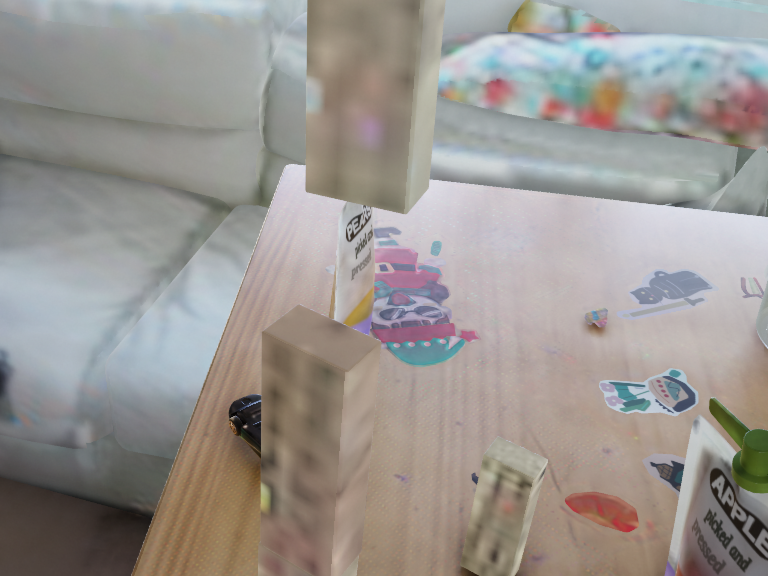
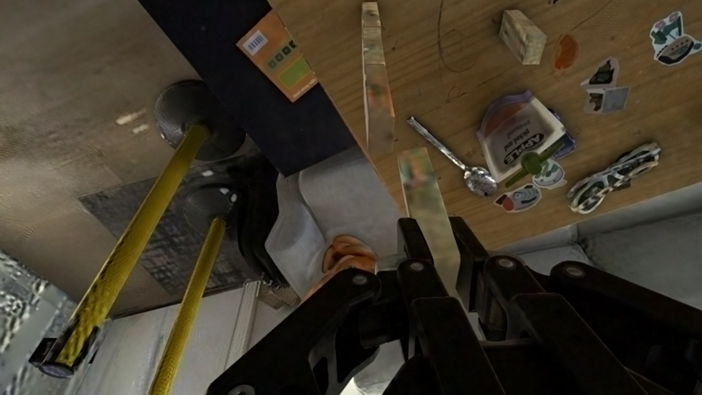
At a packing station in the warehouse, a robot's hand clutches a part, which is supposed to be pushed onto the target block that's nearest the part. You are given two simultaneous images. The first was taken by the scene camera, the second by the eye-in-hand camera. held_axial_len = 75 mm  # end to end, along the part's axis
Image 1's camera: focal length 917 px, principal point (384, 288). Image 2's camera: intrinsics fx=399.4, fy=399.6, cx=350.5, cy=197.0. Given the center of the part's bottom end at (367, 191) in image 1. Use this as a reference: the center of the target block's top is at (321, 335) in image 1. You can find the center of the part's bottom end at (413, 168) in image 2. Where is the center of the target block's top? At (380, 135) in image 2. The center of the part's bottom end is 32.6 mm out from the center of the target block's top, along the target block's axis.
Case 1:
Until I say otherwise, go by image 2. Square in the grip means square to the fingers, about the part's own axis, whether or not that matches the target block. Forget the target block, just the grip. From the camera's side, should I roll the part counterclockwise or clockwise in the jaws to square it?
clockwise
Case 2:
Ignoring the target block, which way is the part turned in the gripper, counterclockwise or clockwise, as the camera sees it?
It's turned counterclockwise in the gripper.
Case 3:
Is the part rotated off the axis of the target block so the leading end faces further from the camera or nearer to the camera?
further
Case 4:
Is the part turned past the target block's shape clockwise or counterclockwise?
counterclockwise
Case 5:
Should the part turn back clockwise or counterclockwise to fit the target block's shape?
clockwise
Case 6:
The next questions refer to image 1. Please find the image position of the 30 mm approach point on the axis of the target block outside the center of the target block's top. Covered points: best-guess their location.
(327, 226)
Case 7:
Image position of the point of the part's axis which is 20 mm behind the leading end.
(371, 107)
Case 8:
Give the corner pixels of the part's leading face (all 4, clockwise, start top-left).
(304, 193), (331, 168), (429, 189), (407, 216)
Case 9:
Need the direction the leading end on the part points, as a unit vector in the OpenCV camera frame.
[-0.05, 0.85, 0.53]
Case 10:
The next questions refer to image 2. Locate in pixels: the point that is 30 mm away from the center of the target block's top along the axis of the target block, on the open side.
(384, 166)
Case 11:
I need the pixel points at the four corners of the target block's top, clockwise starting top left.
(368, 116), (395, 116), (392, 153), (367, 153)
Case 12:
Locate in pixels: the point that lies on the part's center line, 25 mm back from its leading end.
(421, 198)
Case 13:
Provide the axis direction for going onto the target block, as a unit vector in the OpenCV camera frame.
[0.00, -0.65, 0.76]
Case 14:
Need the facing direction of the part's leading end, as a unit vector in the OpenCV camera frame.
[-0.02, -0.61, 0.79]
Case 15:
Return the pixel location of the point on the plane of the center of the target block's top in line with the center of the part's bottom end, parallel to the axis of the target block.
(406, 135)
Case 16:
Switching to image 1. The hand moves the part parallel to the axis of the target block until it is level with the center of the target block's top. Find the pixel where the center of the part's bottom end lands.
(358, 306)
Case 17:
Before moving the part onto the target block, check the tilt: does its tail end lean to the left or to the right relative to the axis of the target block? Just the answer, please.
left
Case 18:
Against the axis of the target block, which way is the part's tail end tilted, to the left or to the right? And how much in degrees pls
2° left
